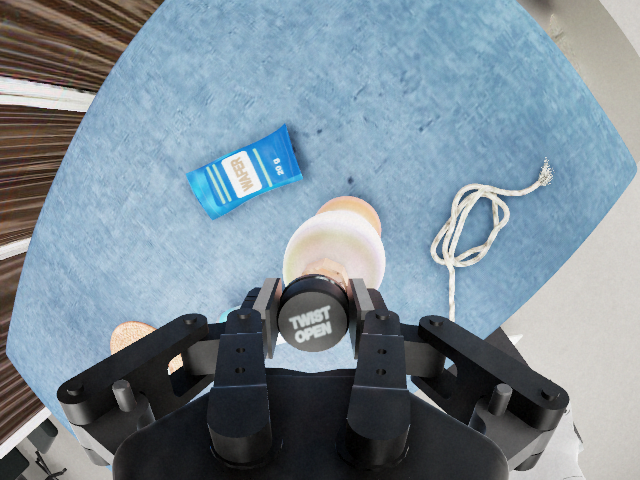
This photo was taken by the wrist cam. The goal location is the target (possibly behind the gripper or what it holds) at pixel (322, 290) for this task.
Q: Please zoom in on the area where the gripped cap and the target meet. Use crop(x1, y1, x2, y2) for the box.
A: crop(240, 230, 380, 370)
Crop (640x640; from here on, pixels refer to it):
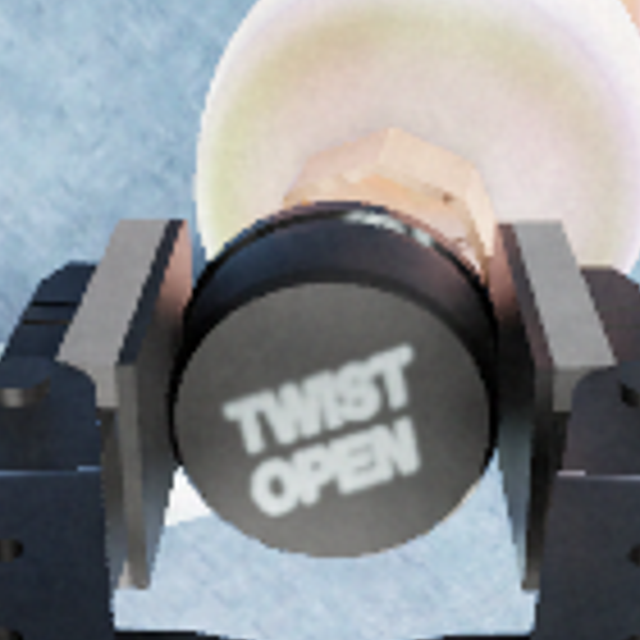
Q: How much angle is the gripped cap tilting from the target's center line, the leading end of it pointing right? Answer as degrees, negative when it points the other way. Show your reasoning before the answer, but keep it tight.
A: Leading end at (340, 350)
10 mm back along its center line: (338, 394)
If it were straight, that would be at (325, 392)
The difference has a component of 13.1 px right
At about 10.39 px/mm, that's 13.1 / 10.39 = 1.3 mm
Its rear end leans asin(1.3 / 10) = 7° that way, so its leading end points left
Answer: -7
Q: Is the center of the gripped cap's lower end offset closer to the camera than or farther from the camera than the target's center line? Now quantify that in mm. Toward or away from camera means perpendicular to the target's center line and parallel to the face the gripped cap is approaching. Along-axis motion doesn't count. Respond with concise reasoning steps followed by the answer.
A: Leading end at (340, 350), target at (376, 278)
Gap along the axis ≈ 15.3 mm
Pushed straight on, it lands at (360, 293)
Its miss has a component of 20.1 px farther from the camera
Scale that way ≈ 8.21 px/mm
Offset = 20.1 / 8.21 = 2.4 mm
Answer: farther, 2.4 mm
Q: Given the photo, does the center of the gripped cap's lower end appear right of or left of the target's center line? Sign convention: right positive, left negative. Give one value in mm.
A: -1.1
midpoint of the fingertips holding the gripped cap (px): (339, 331)
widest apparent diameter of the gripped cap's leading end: 320 px
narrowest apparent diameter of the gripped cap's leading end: 286 px
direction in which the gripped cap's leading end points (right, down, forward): [0.00, -0.24, 0.97]
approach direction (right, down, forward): [0.13, -0.22, 0.97]
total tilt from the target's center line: 7°
